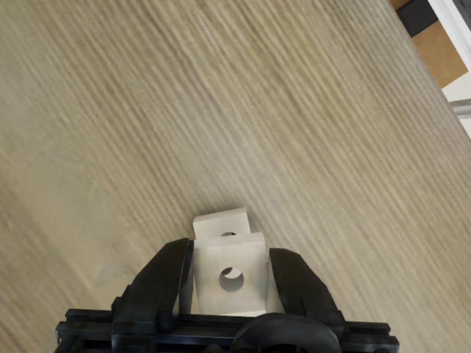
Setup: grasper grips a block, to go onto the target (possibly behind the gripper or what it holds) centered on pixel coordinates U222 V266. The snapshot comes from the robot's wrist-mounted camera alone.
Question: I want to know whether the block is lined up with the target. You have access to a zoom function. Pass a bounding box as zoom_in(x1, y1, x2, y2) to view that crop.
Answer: zoom_in(170, 210, 300, 340)
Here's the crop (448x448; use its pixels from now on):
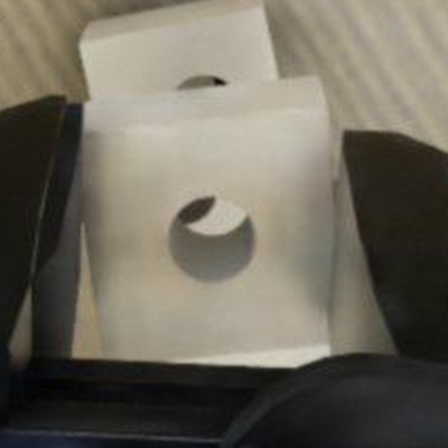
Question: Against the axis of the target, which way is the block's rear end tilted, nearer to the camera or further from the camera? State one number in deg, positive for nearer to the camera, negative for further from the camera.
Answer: 0.4
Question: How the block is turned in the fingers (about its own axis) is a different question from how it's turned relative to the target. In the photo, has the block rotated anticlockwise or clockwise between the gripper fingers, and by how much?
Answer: It has rotated 9.3° anticlockwise between the fingers.
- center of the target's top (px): x=181, y=192
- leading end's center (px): x=213, y=196
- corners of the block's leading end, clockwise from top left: x=83, y=99, x=317, y=73, x=340, y=291, x=110, y=316
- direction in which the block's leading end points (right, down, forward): [-0.01, -0.10, 0.99]
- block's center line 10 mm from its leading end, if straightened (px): x=213, y=225
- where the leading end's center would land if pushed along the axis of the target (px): x=213, y=192
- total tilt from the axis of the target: 0.4°
